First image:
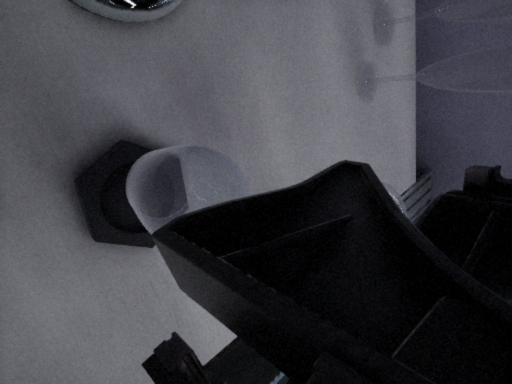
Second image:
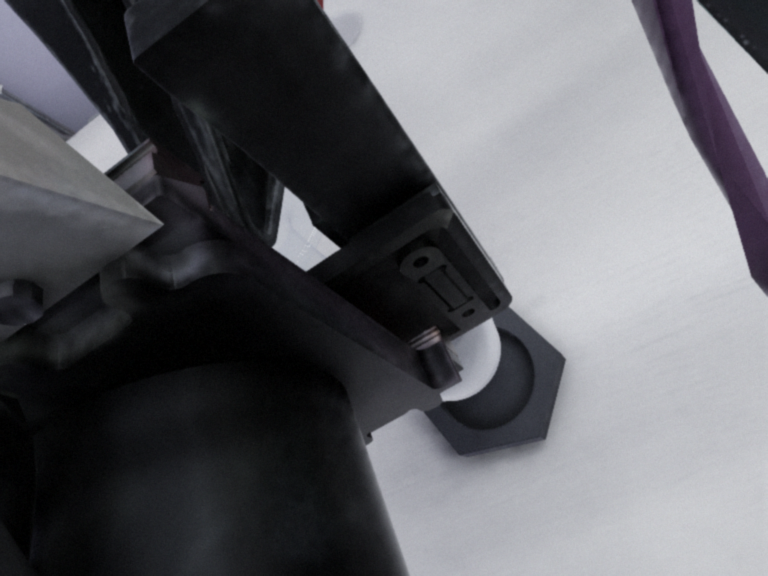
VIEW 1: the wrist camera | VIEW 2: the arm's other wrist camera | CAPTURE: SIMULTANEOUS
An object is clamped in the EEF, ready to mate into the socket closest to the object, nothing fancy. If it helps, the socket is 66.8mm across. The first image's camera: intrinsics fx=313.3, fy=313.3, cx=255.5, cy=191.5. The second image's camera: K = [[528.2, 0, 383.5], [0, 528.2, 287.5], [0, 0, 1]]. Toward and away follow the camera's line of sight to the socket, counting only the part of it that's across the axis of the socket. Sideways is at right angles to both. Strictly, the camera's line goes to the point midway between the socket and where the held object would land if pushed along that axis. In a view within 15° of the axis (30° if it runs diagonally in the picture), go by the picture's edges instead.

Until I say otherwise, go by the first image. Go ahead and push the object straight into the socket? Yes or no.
No. Shift the object 18.0 mm toward the bottom of the picture and 5.2 mm nearer to the camera. Then push it straight in.
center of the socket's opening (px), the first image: [140, 197]
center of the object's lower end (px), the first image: [162, 185]
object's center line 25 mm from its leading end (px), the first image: [175, 190]
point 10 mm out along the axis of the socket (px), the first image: [144, 200]
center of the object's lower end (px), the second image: [452, 351]
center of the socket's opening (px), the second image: [481, 375]
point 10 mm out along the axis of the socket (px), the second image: [476, 372]
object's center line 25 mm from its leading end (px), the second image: [437, 341]
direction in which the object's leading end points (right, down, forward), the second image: [0.46, 0.33, 0.82]
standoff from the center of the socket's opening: 16.4 mm
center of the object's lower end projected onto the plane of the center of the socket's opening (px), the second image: [461, 357]
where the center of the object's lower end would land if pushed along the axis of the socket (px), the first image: [154, 182]

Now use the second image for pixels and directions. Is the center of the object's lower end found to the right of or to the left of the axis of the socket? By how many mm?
12.6 mm left

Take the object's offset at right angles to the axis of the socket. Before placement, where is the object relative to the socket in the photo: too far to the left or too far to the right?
It's too far to the left.

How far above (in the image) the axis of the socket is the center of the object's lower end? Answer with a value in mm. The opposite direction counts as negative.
13.8

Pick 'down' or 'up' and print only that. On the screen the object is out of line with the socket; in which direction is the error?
up
